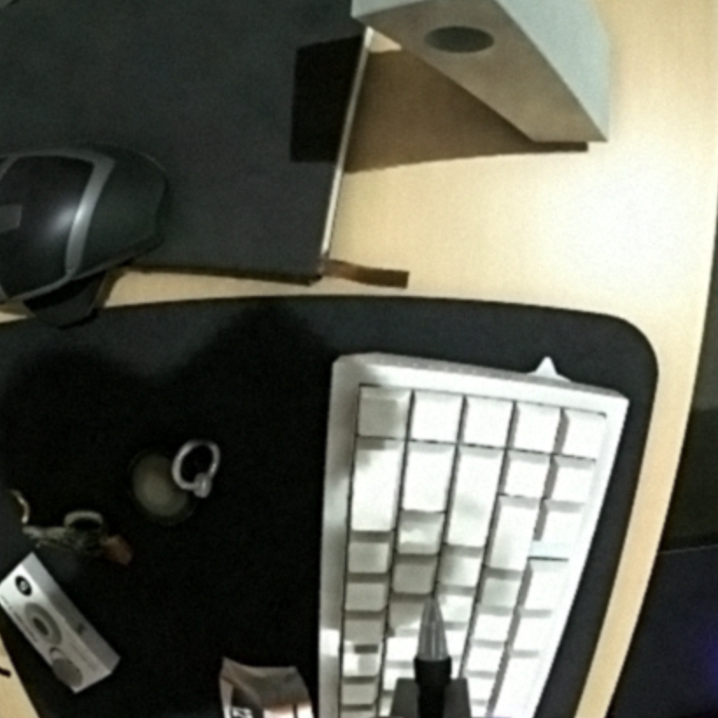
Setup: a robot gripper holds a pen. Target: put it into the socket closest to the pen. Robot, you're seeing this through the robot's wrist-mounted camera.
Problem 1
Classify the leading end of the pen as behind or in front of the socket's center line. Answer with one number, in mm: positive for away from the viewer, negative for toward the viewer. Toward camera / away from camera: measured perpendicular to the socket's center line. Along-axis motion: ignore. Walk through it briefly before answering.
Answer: Leading end at (431, 599), socket at (458, 40)
Gap along the axis ≈ 148.5 mm
Pushed straight in, it lands at (448, 39)
Its miss has a component of 0.3 px toward the viewer
Scale that way ≈ 1.63 px/mm
Offset = 0.3 / 1.63 = 0.2 mm
=> -0.2
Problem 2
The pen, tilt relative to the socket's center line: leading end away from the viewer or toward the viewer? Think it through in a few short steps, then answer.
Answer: If it were straight, the pen would be seen about 124° from end-on
It's seen about 100° from end-on
Its tail end leans 124 - 100 = 24° toward the viewer, so its leading end points away from the viewer
=> Away
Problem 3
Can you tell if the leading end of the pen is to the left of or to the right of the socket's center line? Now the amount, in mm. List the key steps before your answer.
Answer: Leading end at (431, 599), socket at (458, 40)
Gap along the axis ≈ 148.5 mm
Pushed straight in, it lands at (448, 39)
Its miss has a component of 10.7 px to the left
Scale that way ≈ 4.36 px/mm
Offset = 10.7 / 4.36 = 2.5 mm
=> Left, 2.5 mm
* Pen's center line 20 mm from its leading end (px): (432, 665)
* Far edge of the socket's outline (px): (458, 52)
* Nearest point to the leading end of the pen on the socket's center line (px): (440, 599)
